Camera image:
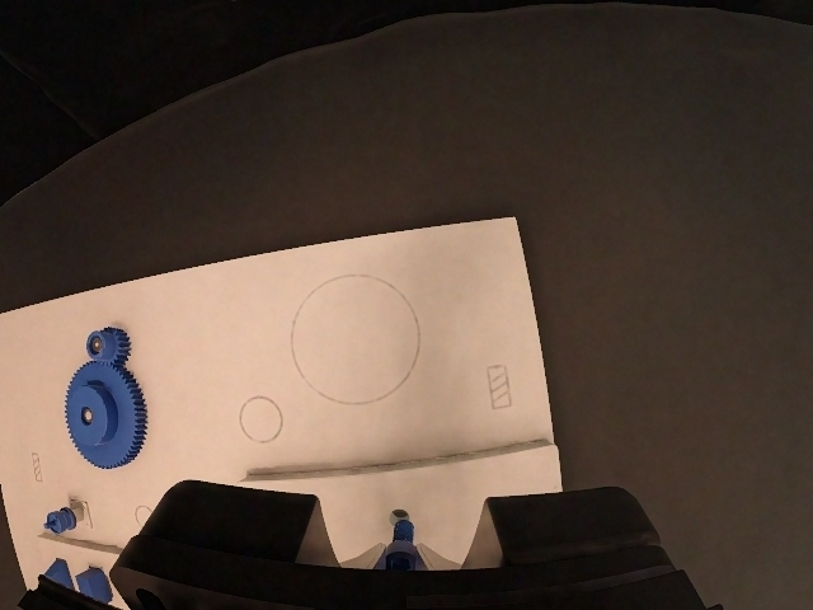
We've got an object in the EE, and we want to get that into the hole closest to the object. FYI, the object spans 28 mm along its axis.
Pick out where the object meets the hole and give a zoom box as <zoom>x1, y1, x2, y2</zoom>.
<zoom>360, 470, 490, 600</zoom>
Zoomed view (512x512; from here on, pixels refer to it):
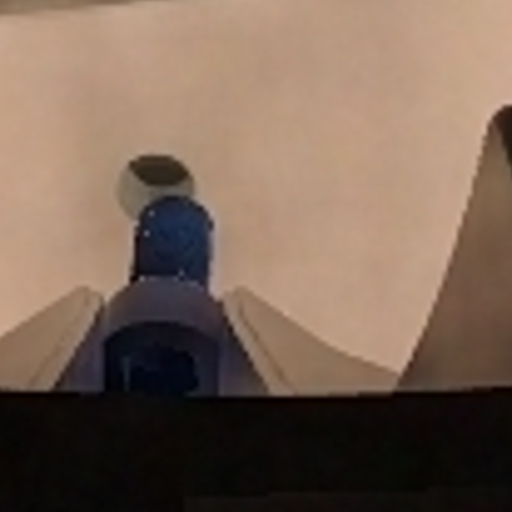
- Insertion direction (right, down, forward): [0.04, 0.17, 0.99]
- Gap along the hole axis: 0.9 cm
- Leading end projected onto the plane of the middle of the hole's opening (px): (178,198)
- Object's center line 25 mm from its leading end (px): (160,354)
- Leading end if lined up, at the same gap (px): (151,217)
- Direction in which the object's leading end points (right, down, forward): [0.05, -0.02, 1.00]
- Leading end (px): (175,224)
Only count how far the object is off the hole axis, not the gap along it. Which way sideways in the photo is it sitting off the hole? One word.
right
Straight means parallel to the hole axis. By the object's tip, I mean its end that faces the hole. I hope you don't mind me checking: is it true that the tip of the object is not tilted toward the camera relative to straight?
No
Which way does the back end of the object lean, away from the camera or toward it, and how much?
Away from the camera, 11 degrees.
